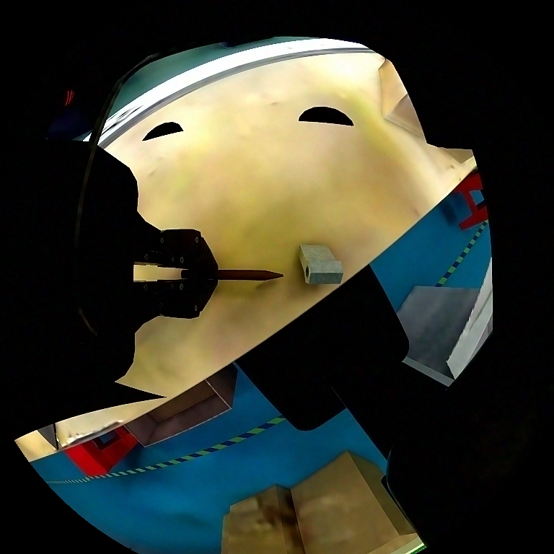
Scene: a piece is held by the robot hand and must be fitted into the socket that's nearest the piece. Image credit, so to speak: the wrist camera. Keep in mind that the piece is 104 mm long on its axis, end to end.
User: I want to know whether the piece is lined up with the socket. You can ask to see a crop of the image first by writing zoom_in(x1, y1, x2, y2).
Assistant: zoom_in(250, 240, 350, 340)
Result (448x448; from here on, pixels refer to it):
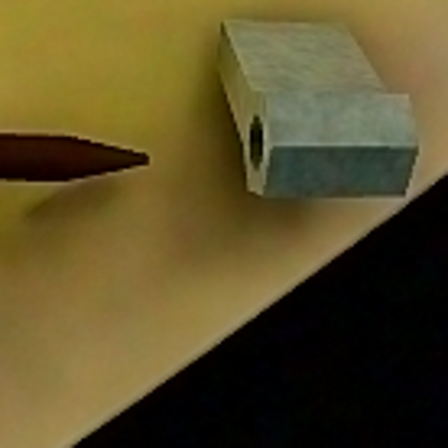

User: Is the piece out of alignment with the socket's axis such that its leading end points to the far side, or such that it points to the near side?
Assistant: Near side
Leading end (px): (148, 159)
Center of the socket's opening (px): (256, 142)
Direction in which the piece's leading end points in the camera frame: [1.00, 0.02, -0.06]
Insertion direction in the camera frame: [0.99, 0.00, 0.11]
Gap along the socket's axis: 23.2 mm
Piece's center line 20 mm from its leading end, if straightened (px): (51, 159)
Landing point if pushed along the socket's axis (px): (258, 159)
